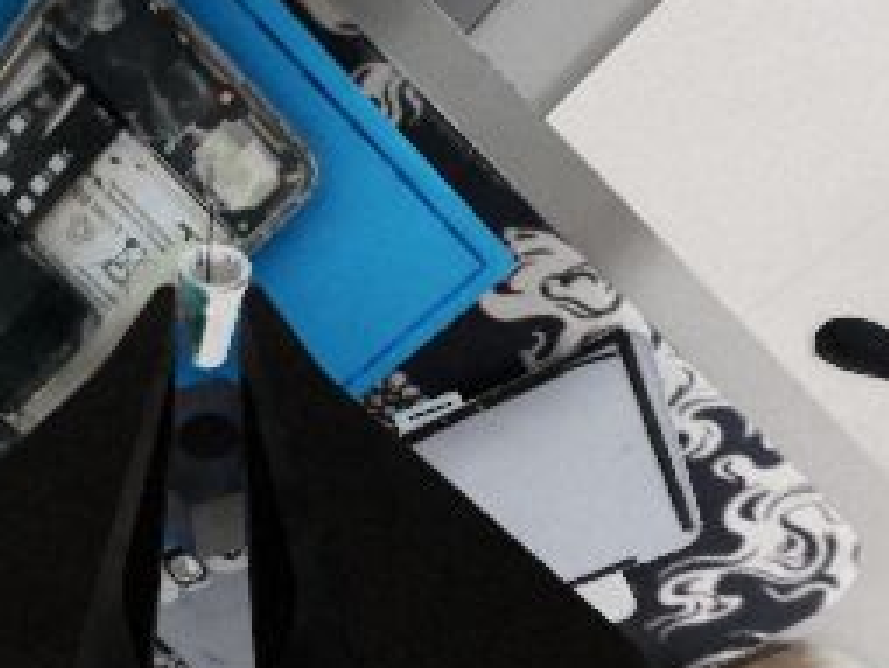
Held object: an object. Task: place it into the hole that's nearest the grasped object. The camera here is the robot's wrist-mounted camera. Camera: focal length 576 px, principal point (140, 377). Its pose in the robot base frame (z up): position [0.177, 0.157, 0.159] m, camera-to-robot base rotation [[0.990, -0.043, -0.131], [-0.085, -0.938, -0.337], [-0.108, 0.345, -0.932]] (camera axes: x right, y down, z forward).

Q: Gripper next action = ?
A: Tilt the object's back end 5° to the left, pivoting on its leading end. Shift the object 0.6 mm to the left and 6.0 mm toward the viewer. Then guide it straight in.
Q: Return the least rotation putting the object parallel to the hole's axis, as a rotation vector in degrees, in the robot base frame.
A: [-1, -3, 5]
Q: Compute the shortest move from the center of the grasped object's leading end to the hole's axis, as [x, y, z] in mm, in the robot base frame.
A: [-0.5, -2.9, 5.3]
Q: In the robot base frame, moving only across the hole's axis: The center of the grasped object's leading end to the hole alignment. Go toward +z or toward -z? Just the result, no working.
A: +z
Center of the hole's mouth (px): (208, 435)
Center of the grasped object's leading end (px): (206, 355)
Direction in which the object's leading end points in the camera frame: [0.03, 0.64, 0.76]
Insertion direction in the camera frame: [0.13, 0.66, 0.74]
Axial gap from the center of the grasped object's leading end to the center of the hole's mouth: 17.7 mm
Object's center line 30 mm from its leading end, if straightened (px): (198, 221)
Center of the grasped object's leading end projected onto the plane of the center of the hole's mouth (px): (209, 412)
